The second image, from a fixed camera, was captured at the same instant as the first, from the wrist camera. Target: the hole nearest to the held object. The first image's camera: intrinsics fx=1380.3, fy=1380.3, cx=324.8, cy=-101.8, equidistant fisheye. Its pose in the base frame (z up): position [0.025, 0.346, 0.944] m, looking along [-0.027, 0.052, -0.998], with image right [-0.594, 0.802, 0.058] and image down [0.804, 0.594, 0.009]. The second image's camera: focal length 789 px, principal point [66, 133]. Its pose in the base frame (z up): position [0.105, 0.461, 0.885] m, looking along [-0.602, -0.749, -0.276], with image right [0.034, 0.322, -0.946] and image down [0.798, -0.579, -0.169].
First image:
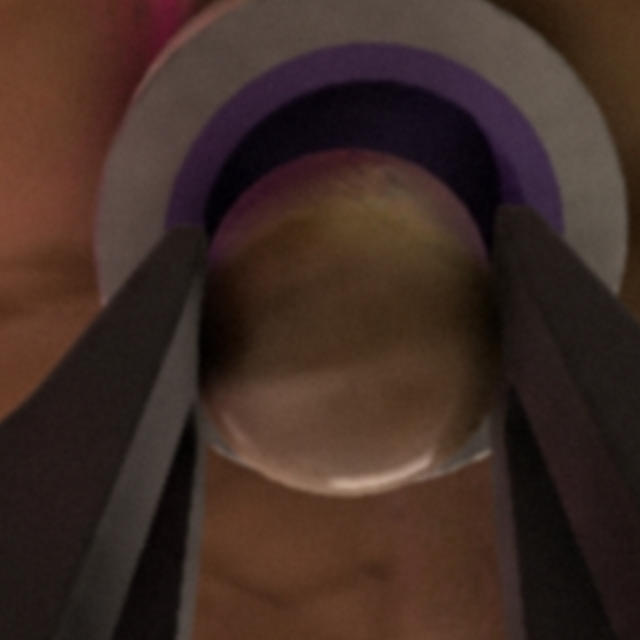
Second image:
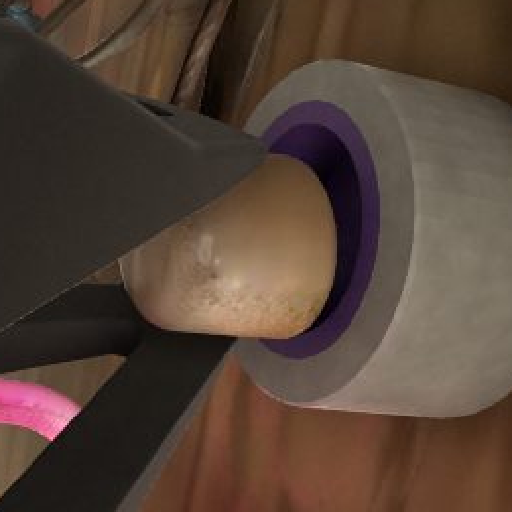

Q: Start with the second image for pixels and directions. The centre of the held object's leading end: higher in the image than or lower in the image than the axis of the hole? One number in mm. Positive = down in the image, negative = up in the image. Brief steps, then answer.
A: Leading end at [286, 245], hole at [294, 226]
Gap along the axis ≈ 2.4 mm
Pushed straight in, it lands at [300, 247]
Its miss has a component of 19.7 px down in the image
Scale that way ≈ 6.78 px/mm
Offset = 19.7 / 6.78 = 2.9 mm
Answer: 2.9

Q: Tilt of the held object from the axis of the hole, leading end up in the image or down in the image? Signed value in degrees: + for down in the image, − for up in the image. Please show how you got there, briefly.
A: Leading end at [286, 245]
20 mm back along its center line: [160, 237]
If it were straight, that would be at [160, 226]
The difference has a component of 10.7 px down in the image
At about 7.26 px/mm, that's 10.7 / 7.26 = 1.5 mm
Its tail end leans asin(1.5 / 20) = 4° that way, so its leading end points up in the image
Answer: -4

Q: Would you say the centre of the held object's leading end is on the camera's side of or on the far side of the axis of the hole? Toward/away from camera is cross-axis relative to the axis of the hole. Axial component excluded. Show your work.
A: The second image: leading end at [286, 245], hole at [294, 226]
The first image: leading end at [345, 283], hole at [365, 244]
Let g be the gap along the axis, d the offset away from the second image's camera, and s the offset downward in the second image
s ≈ 2.9 mm
In the second image it looks 0.9 mm out along the axis: 0.84 g + 0.54 d - 0.01 s = 0.9
In the first image it looks 2.8 mm out along the axis: 0.27 g - 0.96 d + 0.02 s = 2.8
Solving: g = 2.5 mm, d = -2.2 mm
Answer: camera's side

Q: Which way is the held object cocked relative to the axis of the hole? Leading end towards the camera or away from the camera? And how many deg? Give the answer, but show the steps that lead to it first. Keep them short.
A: Leading end at [286, 245]
20 mm back along its center line: [160, 237]
If it were straight, that would be at [160, 226]
The difference has a component of 1.1 px towards the camera
At about 2.94 px/mm, that's 1.1 / 2.94 = 0.4 mm
Its tail end leans asin(0.4 / 20) = 1° that way, so its leading end points away from the camera
Answer: away, 1°
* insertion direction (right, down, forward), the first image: [-0.06, -0.01, 1.00]
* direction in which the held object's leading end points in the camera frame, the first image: [0.00, -0.05, 1.00]
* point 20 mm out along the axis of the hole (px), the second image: [173, 207]
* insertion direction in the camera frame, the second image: [0.95, 0.17, 0.28]
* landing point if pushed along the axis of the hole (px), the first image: [344, 275]
